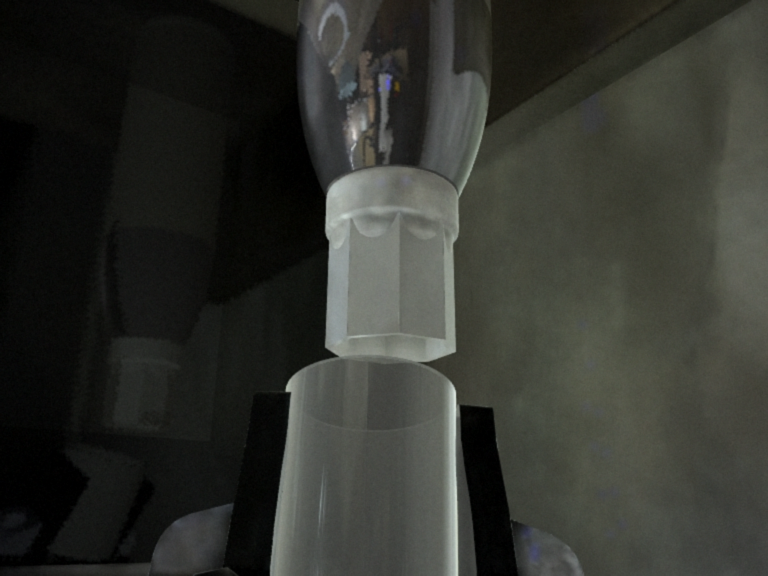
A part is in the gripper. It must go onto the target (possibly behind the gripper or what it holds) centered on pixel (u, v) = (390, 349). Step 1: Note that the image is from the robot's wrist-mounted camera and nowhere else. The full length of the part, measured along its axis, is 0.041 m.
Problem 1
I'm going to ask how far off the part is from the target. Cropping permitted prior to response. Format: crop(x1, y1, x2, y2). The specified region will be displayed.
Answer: crop(120, 156, 540, 576)
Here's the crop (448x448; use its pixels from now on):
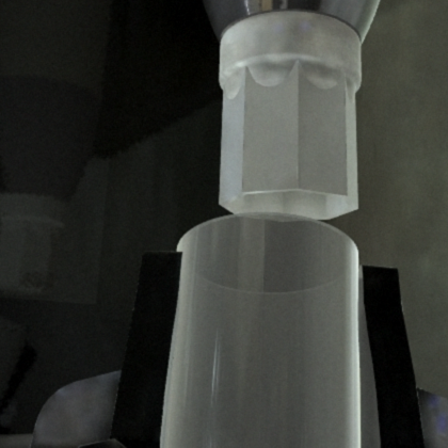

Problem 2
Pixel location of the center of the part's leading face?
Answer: [267, 257]

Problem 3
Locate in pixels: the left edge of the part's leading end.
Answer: [177, 255]

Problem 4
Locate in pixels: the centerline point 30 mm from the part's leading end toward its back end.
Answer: [262, 414]

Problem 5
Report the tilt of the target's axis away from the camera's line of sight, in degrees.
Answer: 76°

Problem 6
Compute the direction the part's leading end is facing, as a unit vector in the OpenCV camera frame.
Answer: [0.02, -0.81, 0.58]

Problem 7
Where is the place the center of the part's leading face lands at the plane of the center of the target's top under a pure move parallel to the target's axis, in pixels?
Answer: [268, 195]

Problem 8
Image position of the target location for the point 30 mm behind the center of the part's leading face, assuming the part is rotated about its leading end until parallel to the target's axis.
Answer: [265, 419]

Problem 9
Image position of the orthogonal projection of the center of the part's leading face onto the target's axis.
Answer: [288, 265]

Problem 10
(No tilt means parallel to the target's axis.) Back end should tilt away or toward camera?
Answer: away

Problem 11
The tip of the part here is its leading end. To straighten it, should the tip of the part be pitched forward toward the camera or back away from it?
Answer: The tip should be pitched forward toward the camera.

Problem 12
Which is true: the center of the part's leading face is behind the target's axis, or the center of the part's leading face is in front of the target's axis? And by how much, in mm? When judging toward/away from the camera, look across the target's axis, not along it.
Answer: In front, 9.5 mm

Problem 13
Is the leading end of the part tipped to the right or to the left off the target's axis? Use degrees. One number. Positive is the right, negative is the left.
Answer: 1
